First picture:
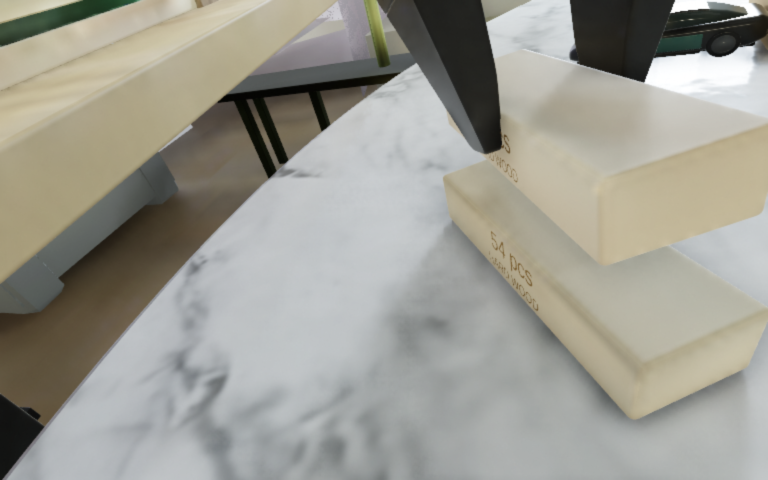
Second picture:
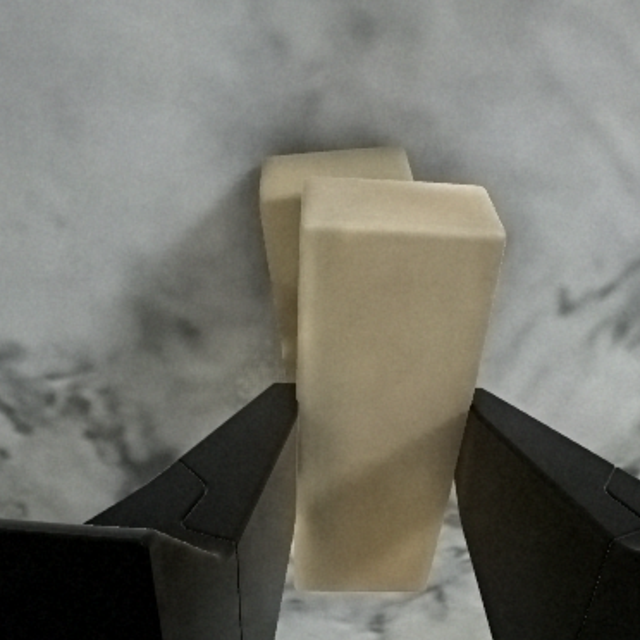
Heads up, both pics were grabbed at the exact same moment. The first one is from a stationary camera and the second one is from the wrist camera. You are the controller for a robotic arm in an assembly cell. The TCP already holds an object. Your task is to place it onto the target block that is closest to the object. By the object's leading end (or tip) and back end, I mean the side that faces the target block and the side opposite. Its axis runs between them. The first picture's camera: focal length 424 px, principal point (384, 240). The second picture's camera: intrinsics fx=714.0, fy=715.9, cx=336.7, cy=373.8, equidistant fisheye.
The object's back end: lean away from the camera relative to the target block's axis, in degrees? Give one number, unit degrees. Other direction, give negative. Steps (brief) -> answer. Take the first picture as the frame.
Leading end at (552, 155)
10 mm back along its center line: (550, 111)
If it were straight, that would be at (552, 112)
The difference has a component of 0.9 px farther from the camera
At about 2.0 px/mm, that's 0.9 / 2.0 = 0.4 mm
Its back end leans asin(0.4 / 10) = 2° that way, so its leading end points closer to the camera
Final answer: 2

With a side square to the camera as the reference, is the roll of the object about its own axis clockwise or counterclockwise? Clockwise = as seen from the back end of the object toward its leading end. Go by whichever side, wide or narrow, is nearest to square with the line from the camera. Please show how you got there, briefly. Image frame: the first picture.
Across its leading end, its midline runs from (498, 173) to (607, 137)
Square to the camera, that would run from (494, 162) to (617, 147)
So it's rolled about 26° counterclockwise
Final answer: counterclockwise

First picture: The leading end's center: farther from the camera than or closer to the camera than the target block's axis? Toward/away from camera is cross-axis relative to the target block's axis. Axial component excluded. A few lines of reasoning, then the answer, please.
The first picture: leading end at (552, 155), target block at (558, 220)
The second picture: leading end at (373, 391), target block at (351, 371)
Let g be the gap along the axis, d the offset away from the first picture's camera, and s the offset to the right in the first picture
s ≈ -1.1 mm
In the first picture it looks 14.4 mm out along the axis: 0.8 g + 0.6 d = 14.4
In the second picture it looks 3.5 mm out along the axis: 0.68 g - 0.6 d + 0.42 s = 3.5
Solving: g = 12.4 mm, d = 7.5 mm
Final answer: farther

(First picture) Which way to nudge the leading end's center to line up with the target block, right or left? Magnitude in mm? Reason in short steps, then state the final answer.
Leading end at (552, 155), target block at (558, 220)
Gap along the axis ≈ 12.4 mm
Pushed straight on, it lands at (553, 202)
Its miss has a component of 5.1 px left
Scale that way ≈ 4.7 px/mm
Offset = 5.1 / 4.7 = 1.1 mm
Final answer: right, 1.1 mm

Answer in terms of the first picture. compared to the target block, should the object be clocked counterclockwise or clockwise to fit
counterclockwise
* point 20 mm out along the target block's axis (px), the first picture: (558, 138)
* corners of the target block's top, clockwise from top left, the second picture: (255, 197), (418, 184), (417, 490), (305, 499)
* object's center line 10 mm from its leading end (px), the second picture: (377, 433)
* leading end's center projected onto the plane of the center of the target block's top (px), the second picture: (368, 342)
